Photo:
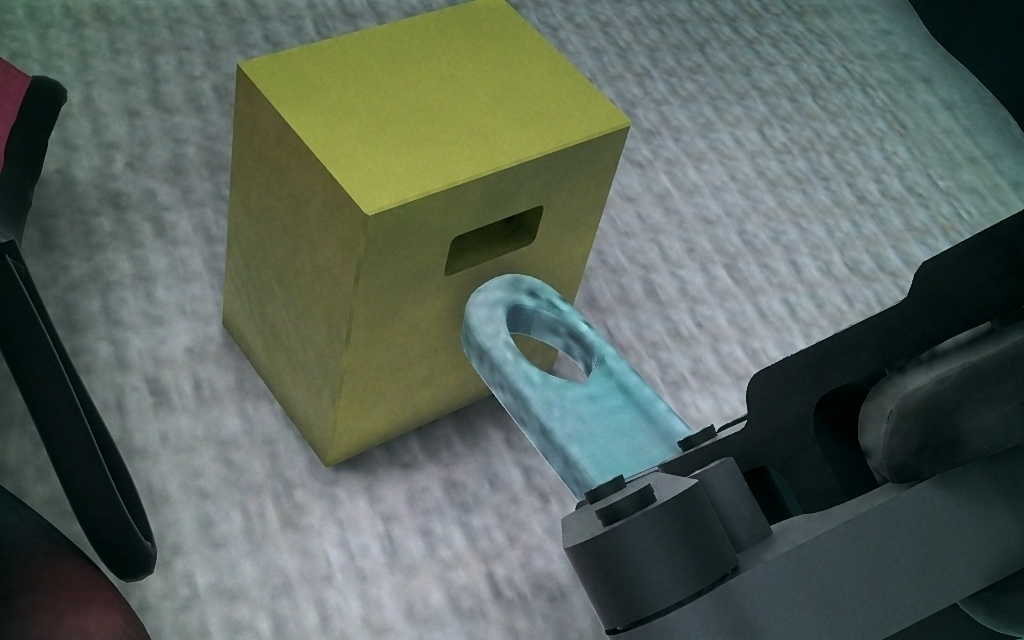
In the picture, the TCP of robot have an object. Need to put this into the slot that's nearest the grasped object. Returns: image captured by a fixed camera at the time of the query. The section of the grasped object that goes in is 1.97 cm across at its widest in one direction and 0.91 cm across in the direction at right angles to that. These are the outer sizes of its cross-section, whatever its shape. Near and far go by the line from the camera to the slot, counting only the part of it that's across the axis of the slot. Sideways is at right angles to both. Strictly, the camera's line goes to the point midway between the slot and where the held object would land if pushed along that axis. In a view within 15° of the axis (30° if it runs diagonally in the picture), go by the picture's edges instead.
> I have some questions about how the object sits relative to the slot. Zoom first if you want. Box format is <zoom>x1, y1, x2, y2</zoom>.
<zoom>310, 120, 720, 530</zoom>
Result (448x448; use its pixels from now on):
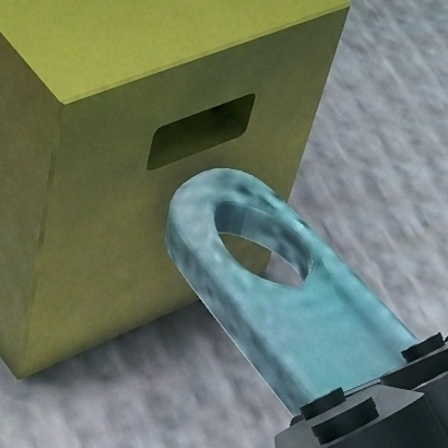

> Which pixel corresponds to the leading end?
(194, 189)

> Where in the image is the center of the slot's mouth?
(201, 131)

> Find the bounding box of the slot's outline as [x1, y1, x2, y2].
[145, 91, 257, 173]

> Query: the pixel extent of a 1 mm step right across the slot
6.2

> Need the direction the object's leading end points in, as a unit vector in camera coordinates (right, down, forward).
[-0.58, -0.66, 0.49]

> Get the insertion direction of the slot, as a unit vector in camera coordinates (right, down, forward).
[-0.58, -0.66, 0.47]

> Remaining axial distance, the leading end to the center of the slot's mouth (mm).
6.3 mm

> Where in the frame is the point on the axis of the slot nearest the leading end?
(224, 156)

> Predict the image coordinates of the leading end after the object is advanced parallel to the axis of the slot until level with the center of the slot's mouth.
(172, 164)

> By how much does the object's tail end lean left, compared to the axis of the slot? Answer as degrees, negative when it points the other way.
0

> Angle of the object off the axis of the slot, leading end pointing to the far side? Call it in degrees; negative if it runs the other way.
1

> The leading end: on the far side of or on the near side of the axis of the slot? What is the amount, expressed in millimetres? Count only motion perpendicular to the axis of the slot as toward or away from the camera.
1.5 mm to the far side

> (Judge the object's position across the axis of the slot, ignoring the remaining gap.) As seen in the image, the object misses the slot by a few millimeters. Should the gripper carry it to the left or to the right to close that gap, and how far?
To the right, 7.1 mm

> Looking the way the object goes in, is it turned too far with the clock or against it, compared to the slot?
Against it

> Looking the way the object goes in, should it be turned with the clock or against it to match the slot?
With it
